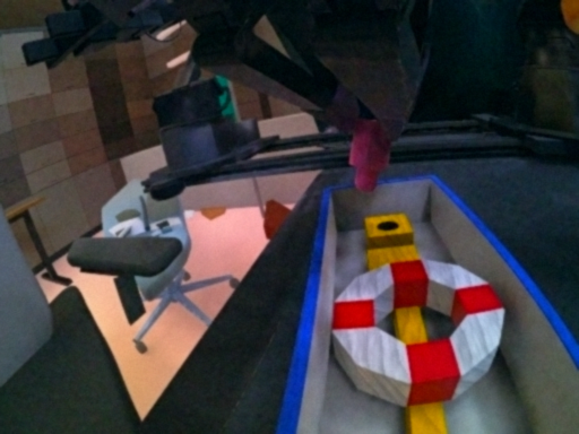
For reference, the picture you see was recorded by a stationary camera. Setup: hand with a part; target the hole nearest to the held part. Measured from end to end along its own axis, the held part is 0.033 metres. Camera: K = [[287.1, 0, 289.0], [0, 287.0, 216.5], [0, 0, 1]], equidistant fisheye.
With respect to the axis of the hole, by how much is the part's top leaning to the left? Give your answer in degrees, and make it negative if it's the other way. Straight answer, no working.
-15
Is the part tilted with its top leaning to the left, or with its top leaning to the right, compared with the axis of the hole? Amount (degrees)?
right, 15°
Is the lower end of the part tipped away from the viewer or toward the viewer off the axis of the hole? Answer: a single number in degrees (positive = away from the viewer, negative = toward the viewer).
-8
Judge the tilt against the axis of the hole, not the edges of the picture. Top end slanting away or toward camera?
away
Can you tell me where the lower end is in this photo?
[364, 190]
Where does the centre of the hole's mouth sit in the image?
[387, 224]
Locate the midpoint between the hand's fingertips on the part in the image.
[375, 129]
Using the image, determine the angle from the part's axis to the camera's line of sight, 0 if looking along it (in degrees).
79°
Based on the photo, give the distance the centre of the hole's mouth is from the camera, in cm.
14.6 cm
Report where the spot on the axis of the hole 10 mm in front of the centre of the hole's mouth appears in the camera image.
[386, 206]
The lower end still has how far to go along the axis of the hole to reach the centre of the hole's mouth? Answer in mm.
19.2 mm
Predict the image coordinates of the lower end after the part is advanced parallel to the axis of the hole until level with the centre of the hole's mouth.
[368, 226]
